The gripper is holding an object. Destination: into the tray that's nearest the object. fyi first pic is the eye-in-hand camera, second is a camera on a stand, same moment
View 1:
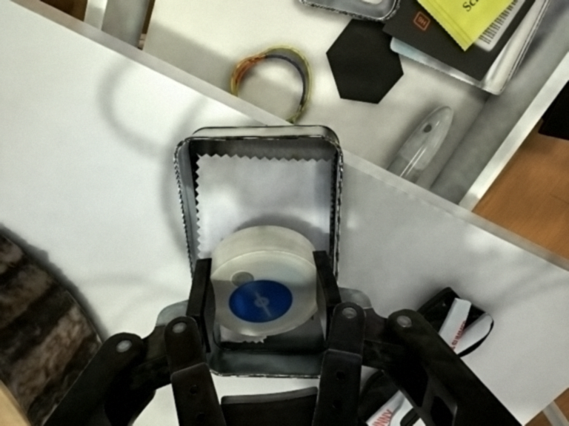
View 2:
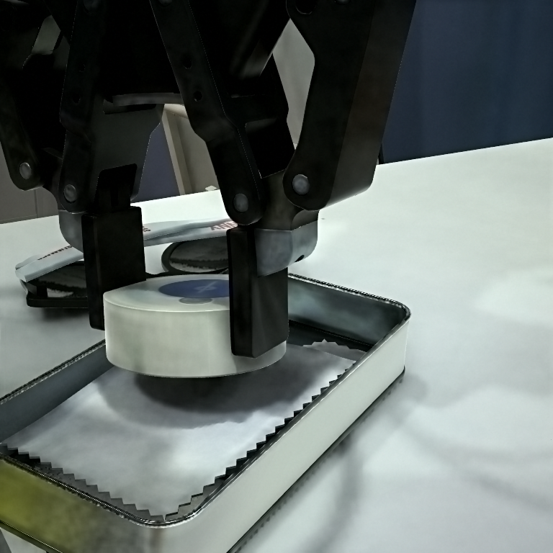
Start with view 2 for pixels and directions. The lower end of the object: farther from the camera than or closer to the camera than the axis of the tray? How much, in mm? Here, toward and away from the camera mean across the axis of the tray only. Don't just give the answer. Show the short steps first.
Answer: View 2: leading end at (197, 351), tray at (216, 359)
View 1: leading end at (263, 268), tray at (263, 276)
Let g be the gap along the axis, d the offset away from view 2's camera, and s the offset to the right in view 2
s ≈ -6.3 mm
In view 2 it looks 2.4 mm out along the axis: 0.87 g + 0.49 d + 0.01 s = 2.4
In view 1 it looks -0.5 mm across the axis (right is positive): 0.74 d - 0.67 s = -0.5
Solving: g = 6.4 mm, d = -6.4 mm
Final answer: Closer, 6.4 mm

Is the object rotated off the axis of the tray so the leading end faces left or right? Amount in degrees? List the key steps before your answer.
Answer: Leading end at (197, 351)
20 mm back along its center line: (195, 289)
If it were straight, that would be at (196, 294)
The difference has a component of 1.7 px left
At about 3.26 px/mm, that's 1.7 / 3.26 = 0.5 mm
Its tail end leans asin(0.5 / 20) = 1° that way, so its leading end points right
Final answer: Right, 1°

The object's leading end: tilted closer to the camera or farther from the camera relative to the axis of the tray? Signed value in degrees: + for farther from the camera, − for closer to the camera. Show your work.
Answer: Leading end at (197, 351)
20 mm back along its center line: (195, 289)
If it were straight, that would be at (196, 294)
The difference has a component of 6.1 px farther from the camera
At about 1.36 px/mm, that's 6.1 / 1.36 = 4.5 mm
Its tail end leans asin(4.5 / 20) = 13° that way, so its leading end points closer to the camera
Final answer: -13
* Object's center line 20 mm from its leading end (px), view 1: (266, 297)
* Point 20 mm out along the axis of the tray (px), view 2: (216, 304)
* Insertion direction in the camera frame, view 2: [-0.03, 0.92, 0.40]
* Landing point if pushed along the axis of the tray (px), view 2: (197, 369)
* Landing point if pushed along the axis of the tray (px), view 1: (265, 261)
